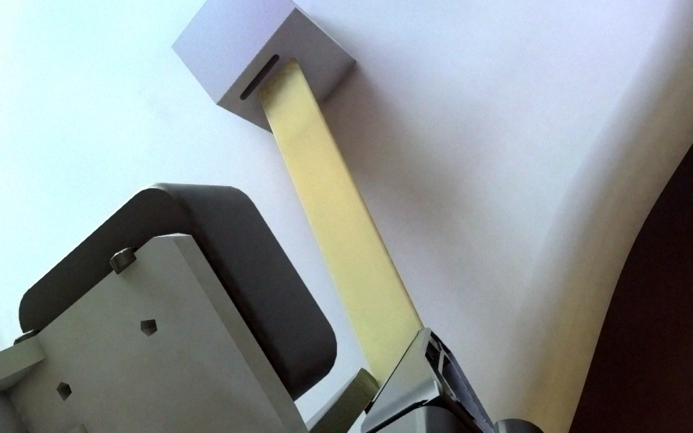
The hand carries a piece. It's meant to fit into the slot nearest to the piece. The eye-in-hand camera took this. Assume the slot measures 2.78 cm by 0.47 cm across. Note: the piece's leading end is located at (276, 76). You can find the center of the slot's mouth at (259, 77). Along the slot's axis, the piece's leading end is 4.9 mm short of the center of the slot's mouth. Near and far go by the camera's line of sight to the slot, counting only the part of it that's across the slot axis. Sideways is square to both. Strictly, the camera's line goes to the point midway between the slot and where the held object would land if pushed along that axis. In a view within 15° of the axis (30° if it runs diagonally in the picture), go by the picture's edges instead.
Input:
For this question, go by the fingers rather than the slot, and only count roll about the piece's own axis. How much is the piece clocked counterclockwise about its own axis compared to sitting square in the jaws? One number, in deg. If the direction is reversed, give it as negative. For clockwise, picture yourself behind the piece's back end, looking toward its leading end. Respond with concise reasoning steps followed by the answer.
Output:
Across its leading end, its midline runs from (258, 94) to (294, 57)
Square in the fingers, that would run from (256, 93) to (296, 58)
So it's rolled about 5° counterclockwise
Final answer: 5
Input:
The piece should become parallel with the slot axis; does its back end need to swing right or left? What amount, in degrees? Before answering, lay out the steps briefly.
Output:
Leading end at (276, 76)
50 mm back along its center line: (310, 153)
If it were straight, that would be at (334, 140)
The difference has a component of 26.4 px left
At about 2.32 px/mm, that's 26.4 / 2.32 = 11.4 mm
Its back end leans asin(11.4 / 50) = 13° that way, so its leading end points right
Final answer: Right, 13°
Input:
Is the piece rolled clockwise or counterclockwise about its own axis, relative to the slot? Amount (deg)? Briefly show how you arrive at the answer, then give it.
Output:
Across its leading end, its midline runs from (258, 94) to (294, 57)
Matched to the slot, that would run from (256, 93) to (296, 58)
So it's rolled about 5° counterclockwise
Final answer: Counterclockwise, 5°
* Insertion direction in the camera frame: [-0.56, -0.67, 0.48]
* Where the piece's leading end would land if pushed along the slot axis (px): (270, 70)
